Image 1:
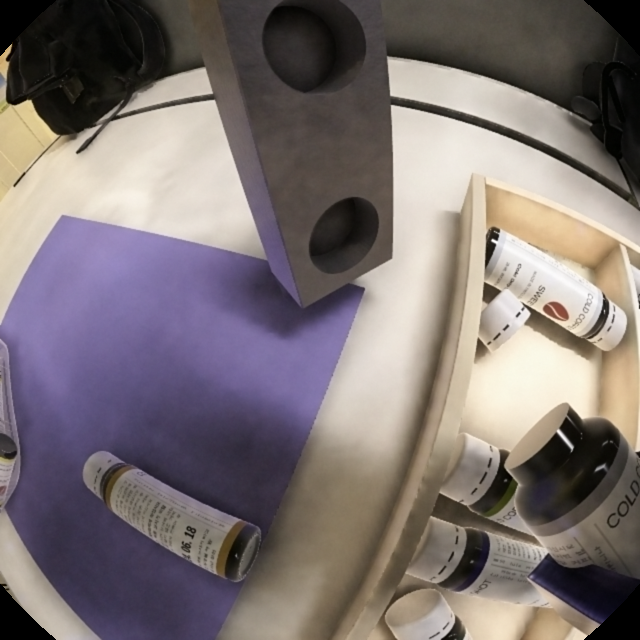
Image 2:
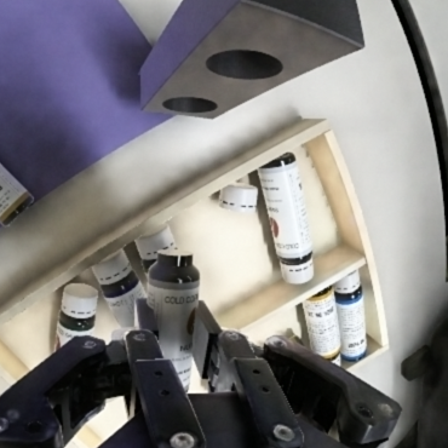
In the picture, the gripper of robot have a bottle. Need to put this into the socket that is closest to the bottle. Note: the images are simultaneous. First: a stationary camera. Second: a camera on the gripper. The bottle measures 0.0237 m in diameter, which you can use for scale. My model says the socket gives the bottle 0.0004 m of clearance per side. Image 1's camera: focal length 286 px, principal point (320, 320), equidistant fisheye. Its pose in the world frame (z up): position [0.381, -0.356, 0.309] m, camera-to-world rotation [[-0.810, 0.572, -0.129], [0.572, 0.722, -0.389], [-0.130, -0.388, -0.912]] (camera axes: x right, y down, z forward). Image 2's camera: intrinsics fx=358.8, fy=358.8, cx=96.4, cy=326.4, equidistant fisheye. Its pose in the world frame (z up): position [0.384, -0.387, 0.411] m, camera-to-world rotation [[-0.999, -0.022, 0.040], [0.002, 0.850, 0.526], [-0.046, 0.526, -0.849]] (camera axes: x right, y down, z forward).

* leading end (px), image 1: (536, 435)
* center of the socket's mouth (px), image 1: (346, 237)
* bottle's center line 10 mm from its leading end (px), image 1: (567, 471)
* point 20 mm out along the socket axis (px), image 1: (394, 273)
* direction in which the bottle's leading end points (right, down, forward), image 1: [-0.56, -0.64, 0.53]
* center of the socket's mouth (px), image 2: (189, 105)
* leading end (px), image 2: (175, 252)
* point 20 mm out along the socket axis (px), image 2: (190, 147)
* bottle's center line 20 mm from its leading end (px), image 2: (172, 295)
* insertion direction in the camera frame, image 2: [0.01, -0.95, -0.32]
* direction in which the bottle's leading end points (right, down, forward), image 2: [-0.01, -0.92, -0.38]
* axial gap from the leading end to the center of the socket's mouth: 67 mm
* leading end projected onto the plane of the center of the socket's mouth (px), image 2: (177, 103)
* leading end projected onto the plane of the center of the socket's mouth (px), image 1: (328, 243)
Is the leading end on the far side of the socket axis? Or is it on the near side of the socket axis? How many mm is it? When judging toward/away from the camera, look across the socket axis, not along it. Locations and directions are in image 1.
4 mm to the near side
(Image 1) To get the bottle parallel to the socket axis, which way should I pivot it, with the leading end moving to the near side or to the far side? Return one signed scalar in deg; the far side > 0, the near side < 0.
4.1
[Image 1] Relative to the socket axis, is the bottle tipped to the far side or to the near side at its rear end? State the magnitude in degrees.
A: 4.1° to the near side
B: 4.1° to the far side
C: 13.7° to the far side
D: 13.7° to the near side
B
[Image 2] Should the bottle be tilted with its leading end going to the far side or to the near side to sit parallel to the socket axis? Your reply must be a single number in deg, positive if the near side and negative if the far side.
-4.2
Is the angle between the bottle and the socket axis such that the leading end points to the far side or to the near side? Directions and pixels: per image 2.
near side
